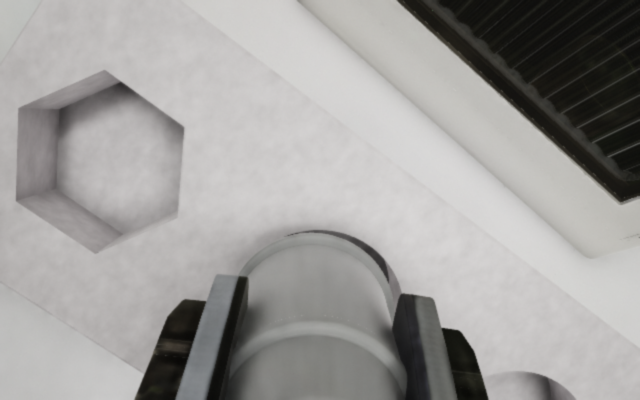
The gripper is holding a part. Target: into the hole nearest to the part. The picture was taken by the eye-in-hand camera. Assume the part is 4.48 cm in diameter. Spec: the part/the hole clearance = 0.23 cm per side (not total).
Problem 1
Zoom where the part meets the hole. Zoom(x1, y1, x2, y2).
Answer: zoom(170, 40, 530, 400)
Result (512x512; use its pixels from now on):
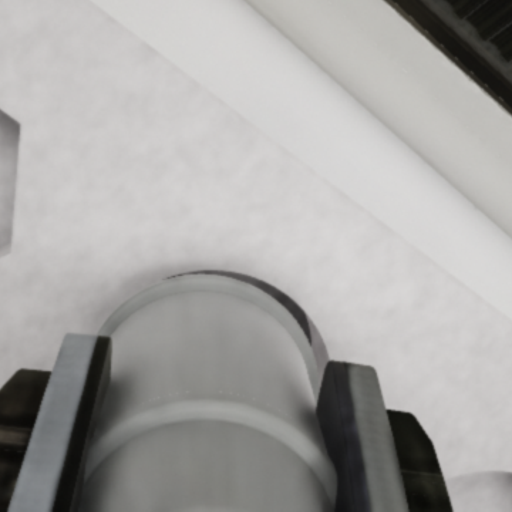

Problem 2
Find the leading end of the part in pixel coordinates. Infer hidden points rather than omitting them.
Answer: (200, 386)

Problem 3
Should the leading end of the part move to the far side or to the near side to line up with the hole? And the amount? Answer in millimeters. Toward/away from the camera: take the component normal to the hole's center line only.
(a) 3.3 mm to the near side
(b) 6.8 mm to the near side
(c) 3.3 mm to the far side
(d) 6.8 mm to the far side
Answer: c

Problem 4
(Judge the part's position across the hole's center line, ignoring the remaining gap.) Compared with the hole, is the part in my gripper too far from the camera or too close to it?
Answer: It's too close to the camera.

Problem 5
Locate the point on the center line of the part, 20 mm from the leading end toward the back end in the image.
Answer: (202, 430)

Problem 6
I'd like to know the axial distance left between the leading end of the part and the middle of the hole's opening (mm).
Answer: 5.4

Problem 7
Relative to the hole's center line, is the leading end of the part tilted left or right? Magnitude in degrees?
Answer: 1 degree right

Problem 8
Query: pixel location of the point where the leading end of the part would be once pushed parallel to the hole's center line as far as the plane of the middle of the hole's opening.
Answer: (199, 376)

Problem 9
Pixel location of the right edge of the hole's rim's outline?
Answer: (332, 378)

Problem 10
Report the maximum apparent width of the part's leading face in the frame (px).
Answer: 233

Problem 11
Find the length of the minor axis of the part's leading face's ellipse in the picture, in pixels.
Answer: 221

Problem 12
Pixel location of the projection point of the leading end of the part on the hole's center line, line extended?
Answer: (211, 401)

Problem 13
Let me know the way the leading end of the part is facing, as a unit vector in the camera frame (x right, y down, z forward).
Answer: [-0.03, -0.16, 0.99]

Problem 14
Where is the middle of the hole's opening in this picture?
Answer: (210, 391)

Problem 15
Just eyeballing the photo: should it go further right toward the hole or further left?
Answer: It should go further right.

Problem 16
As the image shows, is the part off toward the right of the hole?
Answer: No
